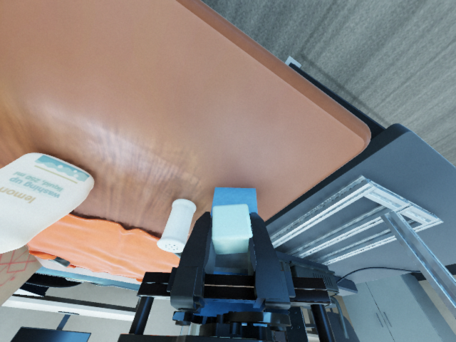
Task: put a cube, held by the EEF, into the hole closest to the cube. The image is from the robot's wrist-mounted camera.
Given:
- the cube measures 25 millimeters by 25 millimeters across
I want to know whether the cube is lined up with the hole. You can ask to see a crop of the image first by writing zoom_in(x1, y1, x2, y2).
zoom_in(160, 180, 270, 290)
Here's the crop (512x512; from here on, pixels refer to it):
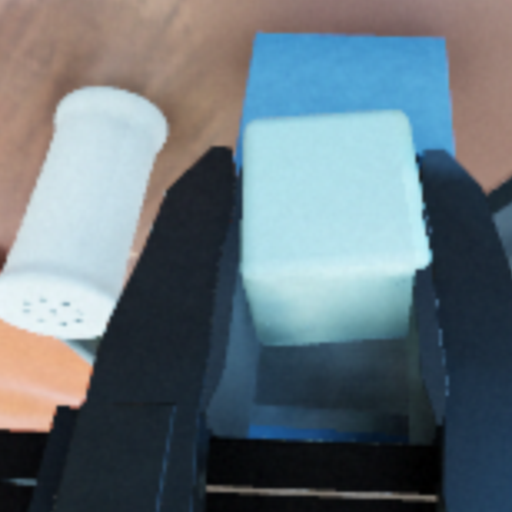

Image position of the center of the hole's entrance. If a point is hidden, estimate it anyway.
x=339, y=312

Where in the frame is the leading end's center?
x=335, y=263

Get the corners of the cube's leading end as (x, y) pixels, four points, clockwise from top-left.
x=259, y=198, x=400, y=188, x=423, y=339, x=258, y=350

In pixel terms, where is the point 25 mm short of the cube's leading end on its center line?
x=330, y=183

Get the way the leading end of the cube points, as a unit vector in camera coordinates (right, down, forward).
[0.04, 0.73, 0.68]

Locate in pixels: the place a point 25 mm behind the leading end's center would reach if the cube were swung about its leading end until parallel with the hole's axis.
x=333, y=179

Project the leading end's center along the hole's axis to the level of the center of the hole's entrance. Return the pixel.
x=335, y=284

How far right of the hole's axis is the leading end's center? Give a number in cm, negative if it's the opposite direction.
-0.06

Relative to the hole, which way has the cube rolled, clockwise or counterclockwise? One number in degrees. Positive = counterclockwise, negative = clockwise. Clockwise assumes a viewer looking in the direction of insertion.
7

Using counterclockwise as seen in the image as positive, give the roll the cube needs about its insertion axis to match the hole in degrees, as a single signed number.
-7

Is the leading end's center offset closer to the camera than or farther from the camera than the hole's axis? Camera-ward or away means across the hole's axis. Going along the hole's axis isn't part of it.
Farther

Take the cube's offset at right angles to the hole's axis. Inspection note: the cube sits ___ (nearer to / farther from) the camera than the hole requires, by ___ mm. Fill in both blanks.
Farther from, 4.5 mm

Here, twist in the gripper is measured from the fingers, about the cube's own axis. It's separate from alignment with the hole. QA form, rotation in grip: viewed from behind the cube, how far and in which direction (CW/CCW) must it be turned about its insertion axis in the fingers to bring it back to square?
5° CW

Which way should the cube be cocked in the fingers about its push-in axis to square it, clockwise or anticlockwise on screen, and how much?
clockwise, 5°

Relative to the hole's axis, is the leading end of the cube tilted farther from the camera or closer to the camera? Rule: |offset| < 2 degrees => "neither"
neither
